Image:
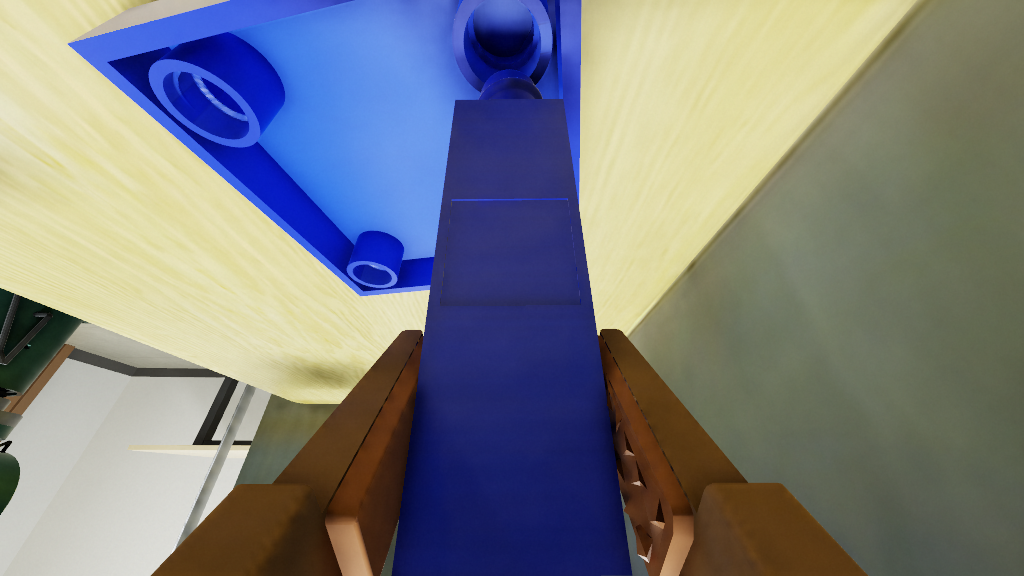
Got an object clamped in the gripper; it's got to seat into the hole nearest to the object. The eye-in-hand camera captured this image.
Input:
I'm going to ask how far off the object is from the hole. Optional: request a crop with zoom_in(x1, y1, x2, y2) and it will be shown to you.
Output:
zoom_in(390, 0, 800, 410)
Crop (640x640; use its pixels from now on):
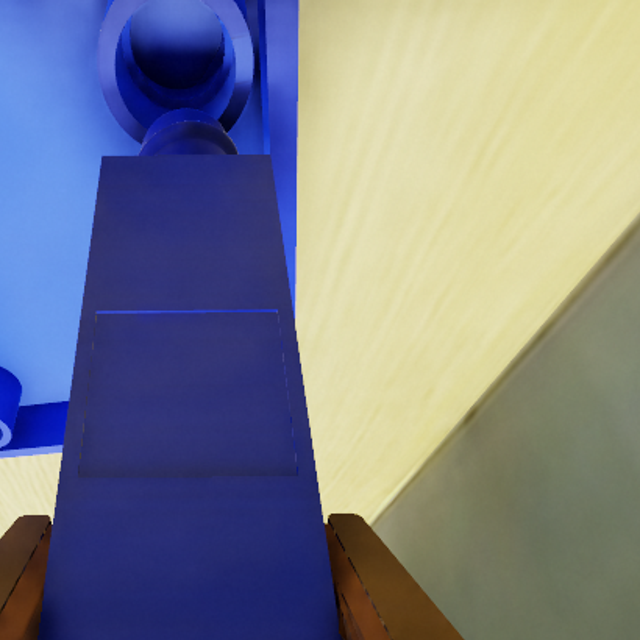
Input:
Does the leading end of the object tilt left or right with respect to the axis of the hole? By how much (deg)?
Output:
1° left
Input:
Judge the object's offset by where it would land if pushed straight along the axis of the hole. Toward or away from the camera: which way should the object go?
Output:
Toward the camera
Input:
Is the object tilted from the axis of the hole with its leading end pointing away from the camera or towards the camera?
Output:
towards
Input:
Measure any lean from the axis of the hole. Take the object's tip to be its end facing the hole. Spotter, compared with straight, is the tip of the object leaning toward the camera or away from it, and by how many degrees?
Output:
Toward the camera, 4°
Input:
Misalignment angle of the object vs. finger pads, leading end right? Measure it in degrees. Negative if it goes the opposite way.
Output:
0
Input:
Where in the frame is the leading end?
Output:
(186, 155)
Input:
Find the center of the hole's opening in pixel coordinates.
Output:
(175, 73)
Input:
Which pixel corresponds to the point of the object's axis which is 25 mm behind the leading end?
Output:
(186, 229)
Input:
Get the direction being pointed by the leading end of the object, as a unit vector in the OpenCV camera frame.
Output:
[-0.01, -0.88, 0.47]
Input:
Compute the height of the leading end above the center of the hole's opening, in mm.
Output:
2.9
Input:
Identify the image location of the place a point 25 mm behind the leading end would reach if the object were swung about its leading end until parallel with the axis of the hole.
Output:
(185, 222)
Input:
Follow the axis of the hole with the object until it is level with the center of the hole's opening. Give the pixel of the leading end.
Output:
(186, 148)
